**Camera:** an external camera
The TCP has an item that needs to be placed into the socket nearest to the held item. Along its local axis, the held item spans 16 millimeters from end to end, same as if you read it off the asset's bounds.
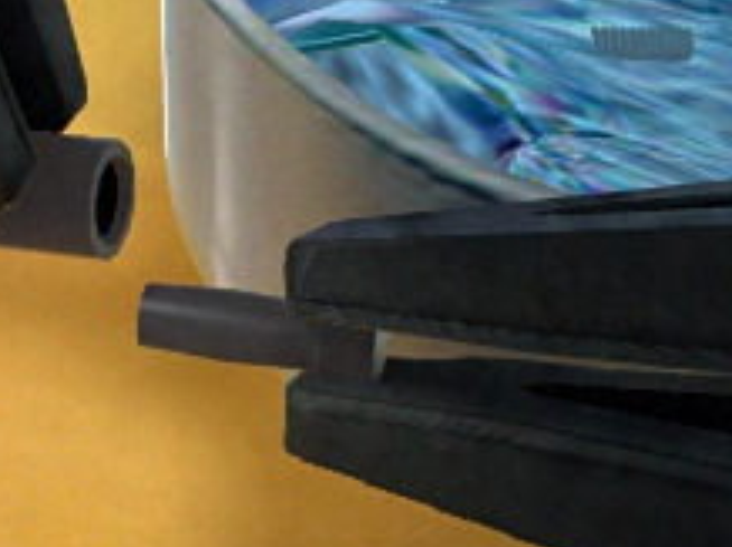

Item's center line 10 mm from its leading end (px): (290, 334)
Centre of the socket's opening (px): (111, 199)
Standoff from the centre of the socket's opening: 3 mm
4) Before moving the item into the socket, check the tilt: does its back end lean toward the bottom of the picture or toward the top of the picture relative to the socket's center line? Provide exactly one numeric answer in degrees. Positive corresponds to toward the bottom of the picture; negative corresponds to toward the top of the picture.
-1
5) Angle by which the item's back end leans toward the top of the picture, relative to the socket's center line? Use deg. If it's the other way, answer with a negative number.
+1
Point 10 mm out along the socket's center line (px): (250, 217)
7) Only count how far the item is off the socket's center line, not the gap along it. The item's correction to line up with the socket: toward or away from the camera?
Toward
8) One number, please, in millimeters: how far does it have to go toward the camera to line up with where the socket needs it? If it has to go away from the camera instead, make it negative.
+1 mm
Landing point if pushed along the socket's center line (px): (101, 308)
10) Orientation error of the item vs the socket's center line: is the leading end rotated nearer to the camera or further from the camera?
Nearer
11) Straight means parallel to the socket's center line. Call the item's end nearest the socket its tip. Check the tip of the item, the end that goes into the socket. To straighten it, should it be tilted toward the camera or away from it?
Away from it
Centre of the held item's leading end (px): (144, 315)
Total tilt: 9°
